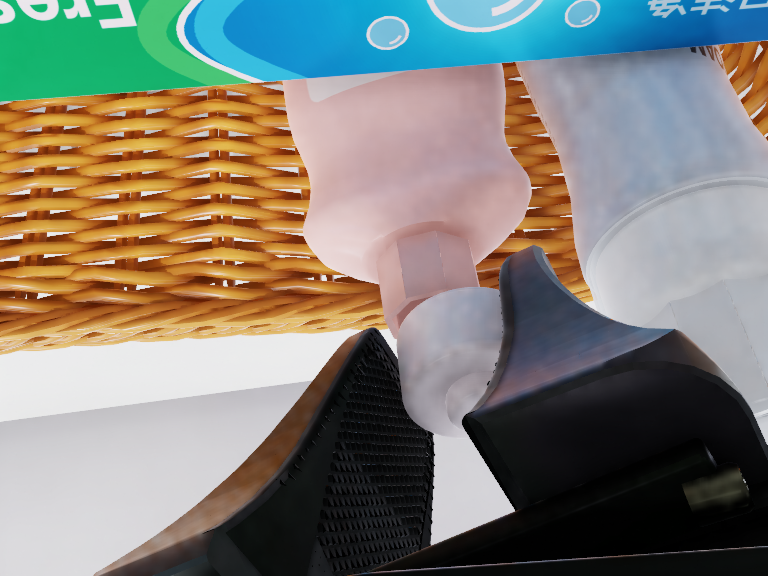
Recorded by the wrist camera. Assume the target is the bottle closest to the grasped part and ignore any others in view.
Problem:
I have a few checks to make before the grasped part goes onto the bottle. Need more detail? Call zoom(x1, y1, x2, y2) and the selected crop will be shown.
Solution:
zoom(310, 210, 620, 520)
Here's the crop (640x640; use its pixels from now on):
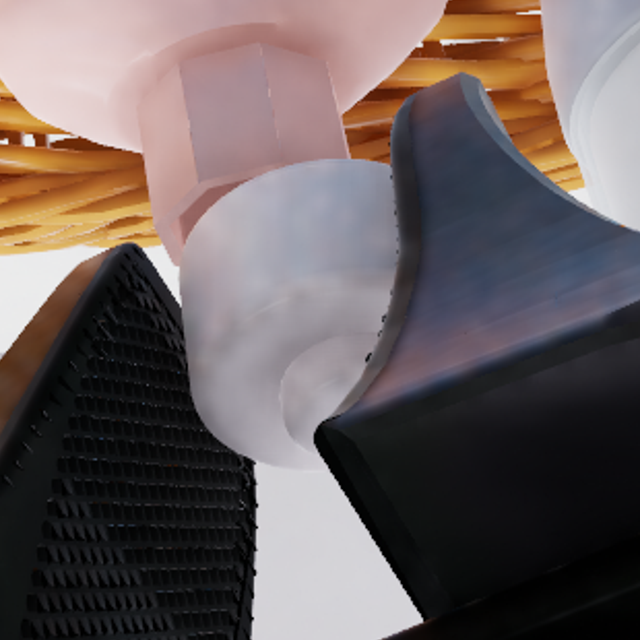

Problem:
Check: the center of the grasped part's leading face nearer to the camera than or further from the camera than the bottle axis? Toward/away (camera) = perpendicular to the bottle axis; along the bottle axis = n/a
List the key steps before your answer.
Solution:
Leading end at (320, 256), bottle at (259, 223)
Gap along the axis ≈ 8.3 mm
Pushed straight on, it lands at (304, 178)
Its miss has a component of 35.6 px nearer to the camera
Scale that way ≈ 5.69 px/mm
Offset = 35.6 / 5.69 = 6.3 mm
Final answer: nearer

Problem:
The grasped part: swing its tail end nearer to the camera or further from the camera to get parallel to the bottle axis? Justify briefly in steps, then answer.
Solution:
If it were straight, the grasped part would be seen about 60° from end-on
It's seen about 48° from end-on
Its tail end leans 60 - 48 = 12° nearer to the camera, so its leading end points further from the camera
Final answer: further

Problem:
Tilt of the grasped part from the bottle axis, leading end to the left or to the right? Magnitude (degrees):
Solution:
right, 1°
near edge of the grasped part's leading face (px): (302, 154)
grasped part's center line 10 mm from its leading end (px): (337, 343)
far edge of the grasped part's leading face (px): (336, 347)
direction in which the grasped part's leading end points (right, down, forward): [-0.07, -0.69, 0.72]
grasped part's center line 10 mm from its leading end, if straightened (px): (341, 357)
